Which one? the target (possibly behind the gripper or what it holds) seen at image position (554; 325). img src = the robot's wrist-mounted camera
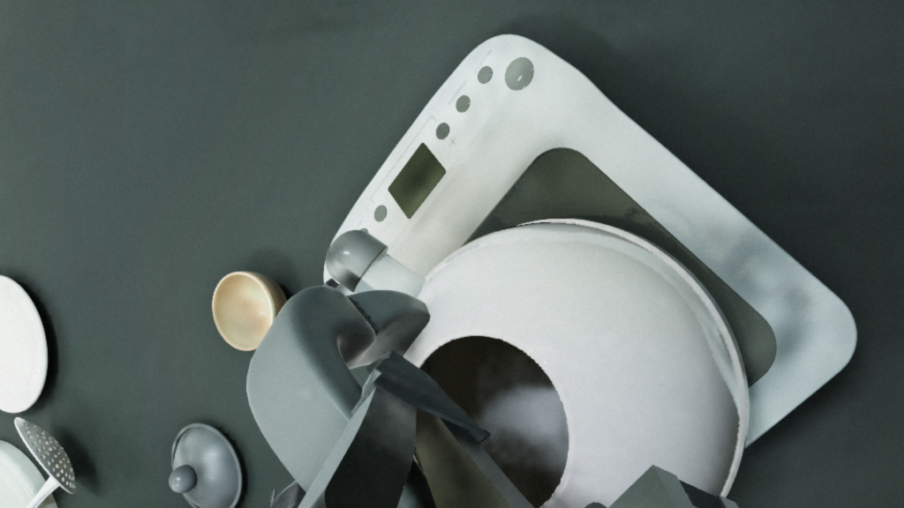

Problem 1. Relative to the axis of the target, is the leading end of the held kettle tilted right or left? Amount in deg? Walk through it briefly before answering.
Leading end at [567, 387]
50 mm back along its center line: [508, 415]
If it were straight, that would be at [521, 433]
The difference has a component of 14.3 px left
At about 3.11 px/mm, that's 14.3 / 3.11 = 4.6 mm
Its rear end leans asin(4.6 / 50) = 5° that way, so its leading end points right
Final answer: 5 degrees right
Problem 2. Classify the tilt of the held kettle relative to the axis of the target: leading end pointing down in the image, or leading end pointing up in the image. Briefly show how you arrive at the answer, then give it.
Leading end at [567, 387]
50 mm back along its center line: [508, 415]
If it were straight, that would be at [521, 433]
The difference has a component of 15.4 px up in the image
At about 3.14 px/mm, that's 15.4 / 3.14 = 4.9 mm
Its rear end leans asin(4.9 / 50) = 6° that way, so its leading end points down in the image
Final answer: Down
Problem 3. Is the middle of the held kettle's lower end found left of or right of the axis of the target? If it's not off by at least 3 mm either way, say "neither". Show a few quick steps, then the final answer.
Leading end at [567, 387], target at [554, 325]
Gap along the axis ≈ 11.8 mm
Pushed straight on, it lands at [576, 378]
Its miss has a component of 22.2 px right
Scale that way ≈ 2.5 px/mm
Offset = 22.2 / 2.5 = 8.9 mm
Final answer: Right
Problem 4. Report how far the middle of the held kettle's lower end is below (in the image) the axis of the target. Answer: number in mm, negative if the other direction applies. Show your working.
Leading end at [567, 387], target at [554, 325]
Gap along the axis ≈ 11.8 mm
Pushed straight on, it lands at [576, 378]
Its miss has a component of 50.1 px down in the image
Scale that way ≈ 2.49 px/mm
Offset = 50.1 / 2.49 = 20.1 mm
Final answer: 20.1
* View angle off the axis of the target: 21 degrees
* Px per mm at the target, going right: 2.5
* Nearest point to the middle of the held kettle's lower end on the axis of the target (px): [545, 332]
